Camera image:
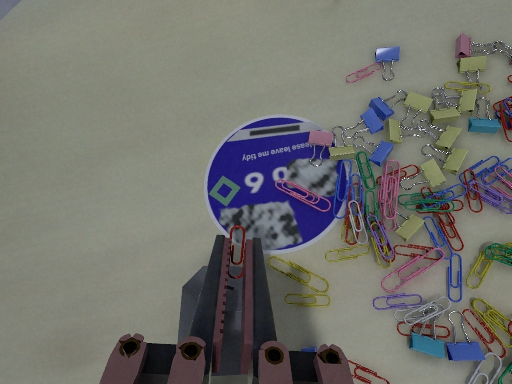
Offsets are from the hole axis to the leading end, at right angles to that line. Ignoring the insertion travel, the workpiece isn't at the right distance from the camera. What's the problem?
It's too close to the camera.

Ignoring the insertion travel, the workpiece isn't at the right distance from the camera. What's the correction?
Move it farther from the camera.

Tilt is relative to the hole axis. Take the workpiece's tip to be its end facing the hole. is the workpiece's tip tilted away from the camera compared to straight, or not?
yes

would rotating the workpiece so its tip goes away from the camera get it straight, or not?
no

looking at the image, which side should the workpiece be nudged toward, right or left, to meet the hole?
left

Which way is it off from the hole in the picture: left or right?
Right

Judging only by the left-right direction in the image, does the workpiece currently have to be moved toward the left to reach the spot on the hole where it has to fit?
Yes

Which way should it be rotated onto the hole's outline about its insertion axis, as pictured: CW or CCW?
CW

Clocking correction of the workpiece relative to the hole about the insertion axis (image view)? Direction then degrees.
CW 23 deg

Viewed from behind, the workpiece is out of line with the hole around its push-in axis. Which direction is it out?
Counterclockwise

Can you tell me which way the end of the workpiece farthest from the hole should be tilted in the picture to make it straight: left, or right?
Right
